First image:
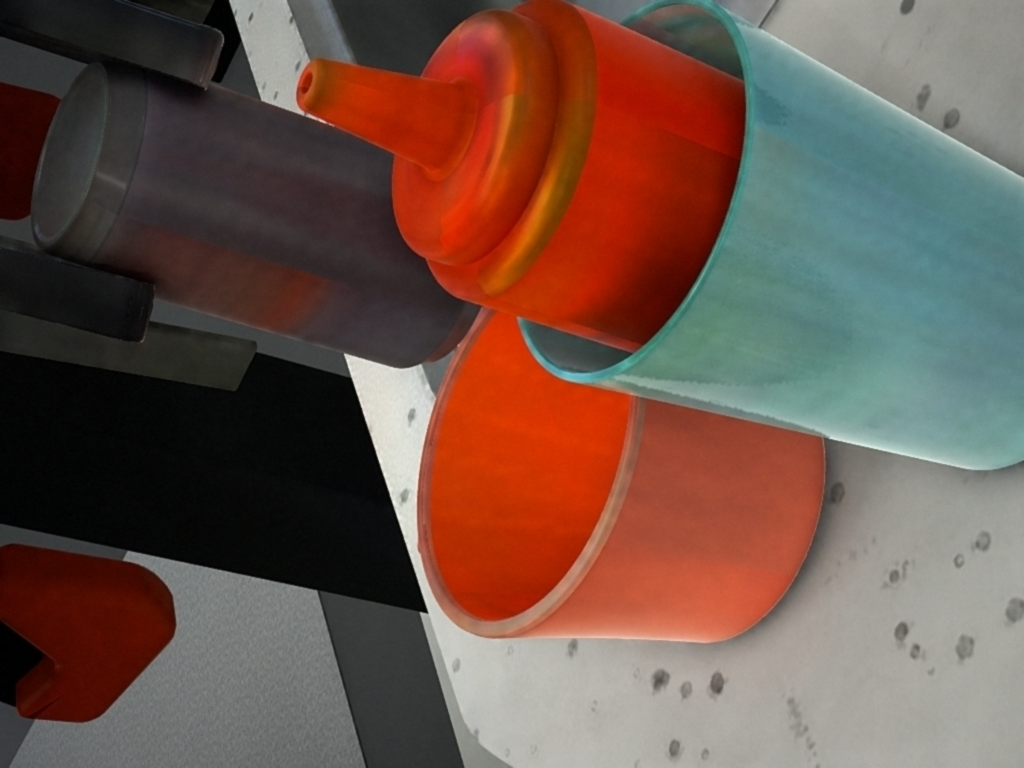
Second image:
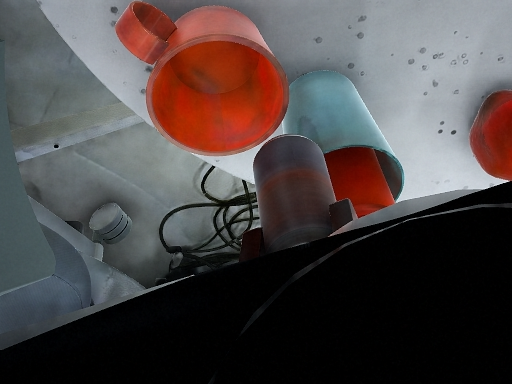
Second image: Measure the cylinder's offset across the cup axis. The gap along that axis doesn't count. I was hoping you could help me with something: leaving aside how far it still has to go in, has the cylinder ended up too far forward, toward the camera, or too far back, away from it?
back
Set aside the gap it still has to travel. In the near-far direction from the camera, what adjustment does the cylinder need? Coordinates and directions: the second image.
Move it nearer the camera.
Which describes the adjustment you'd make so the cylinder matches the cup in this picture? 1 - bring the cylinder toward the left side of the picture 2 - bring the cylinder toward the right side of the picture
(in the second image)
1
